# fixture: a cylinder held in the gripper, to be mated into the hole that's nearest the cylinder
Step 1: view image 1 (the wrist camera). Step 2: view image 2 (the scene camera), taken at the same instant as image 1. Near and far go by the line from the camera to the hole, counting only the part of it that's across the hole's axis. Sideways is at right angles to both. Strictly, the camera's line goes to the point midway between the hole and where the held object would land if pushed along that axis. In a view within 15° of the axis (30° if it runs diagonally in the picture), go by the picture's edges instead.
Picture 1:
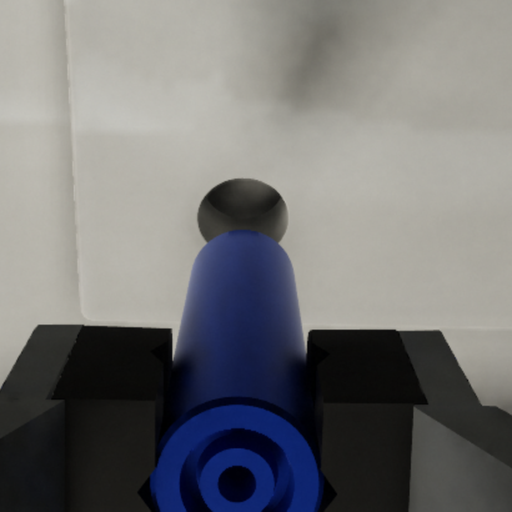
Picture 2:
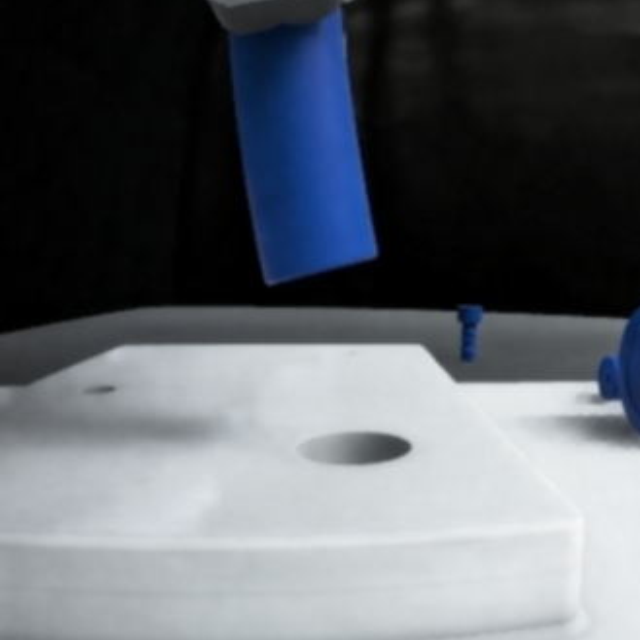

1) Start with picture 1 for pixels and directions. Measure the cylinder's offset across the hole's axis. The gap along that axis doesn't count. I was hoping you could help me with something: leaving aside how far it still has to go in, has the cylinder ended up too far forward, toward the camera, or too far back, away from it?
forward
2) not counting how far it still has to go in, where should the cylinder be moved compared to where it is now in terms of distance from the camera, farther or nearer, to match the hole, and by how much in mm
farther, 5 mm
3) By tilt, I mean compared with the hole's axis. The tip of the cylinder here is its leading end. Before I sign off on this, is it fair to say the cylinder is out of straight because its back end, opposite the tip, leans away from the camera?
No
